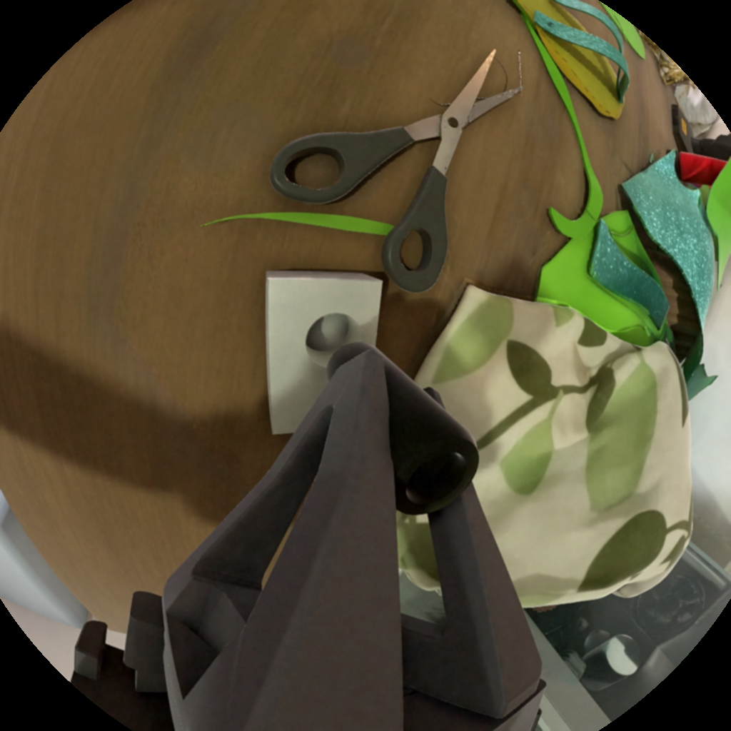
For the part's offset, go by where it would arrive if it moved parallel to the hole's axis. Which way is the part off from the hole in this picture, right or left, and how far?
Right, 2.5 mm
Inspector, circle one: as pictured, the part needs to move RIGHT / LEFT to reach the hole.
Left
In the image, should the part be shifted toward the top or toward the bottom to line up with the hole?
Toward the top
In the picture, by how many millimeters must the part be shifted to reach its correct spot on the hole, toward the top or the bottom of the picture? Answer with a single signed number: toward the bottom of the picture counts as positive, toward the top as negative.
-4.3 mm
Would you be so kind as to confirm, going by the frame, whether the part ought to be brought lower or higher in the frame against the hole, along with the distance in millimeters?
Higher, 4.3 mm
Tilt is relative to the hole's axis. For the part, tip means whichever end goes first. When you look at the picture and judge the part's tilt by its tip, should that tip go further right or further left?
The tip should go further left.
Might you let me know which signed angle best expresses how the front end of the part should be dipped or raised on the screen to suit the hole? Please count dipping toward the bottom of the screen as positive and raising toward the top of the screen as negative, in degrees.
-4°
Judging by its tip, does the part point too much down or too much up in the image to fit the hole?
down
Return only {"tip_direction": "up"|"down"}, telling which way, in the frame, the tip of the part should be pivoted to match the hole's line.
{"tip_direction": "up"}
